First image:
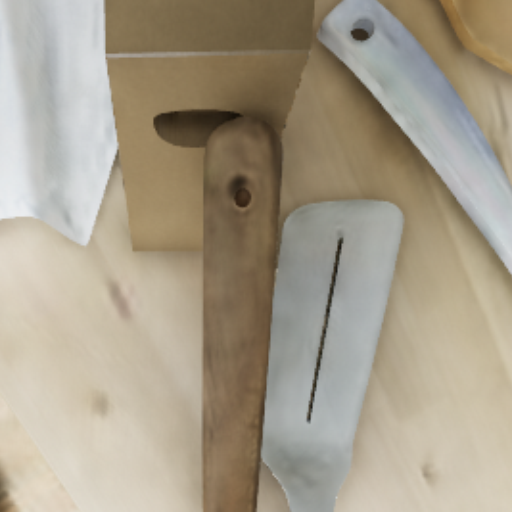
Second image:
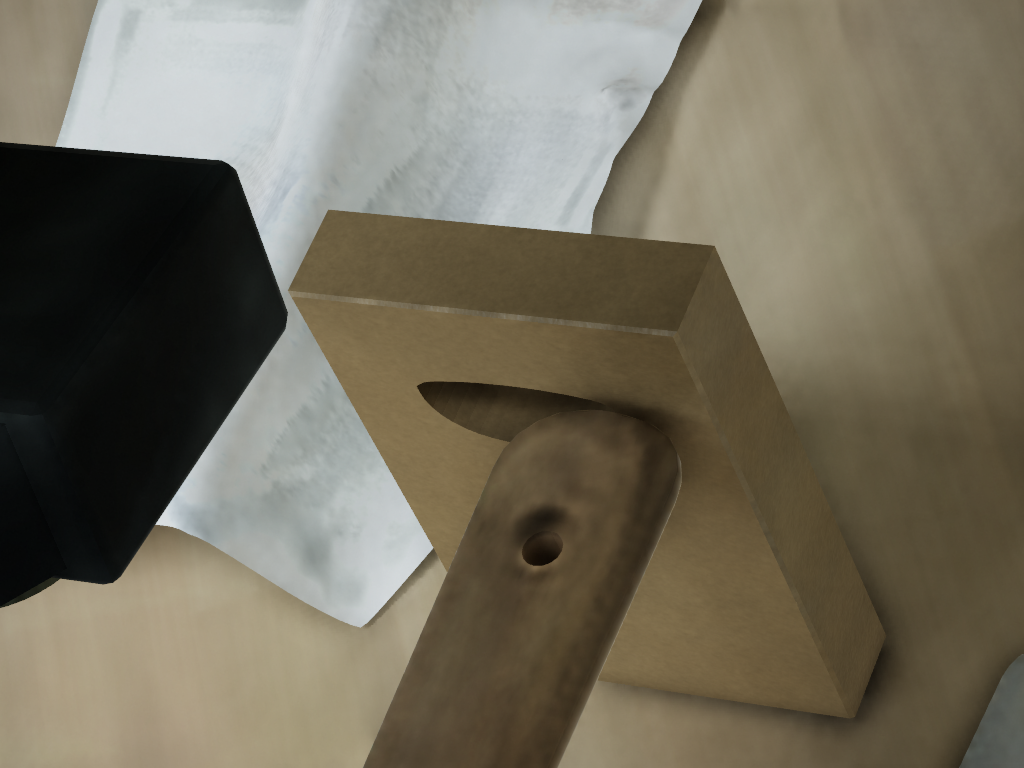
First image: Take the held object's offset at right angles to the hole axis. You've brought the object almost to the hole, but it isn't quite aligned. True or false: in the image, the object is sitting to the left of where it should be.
False
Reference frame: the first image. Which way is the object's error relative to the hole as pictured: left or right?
Right
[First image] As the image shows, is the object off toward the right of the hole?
Yes
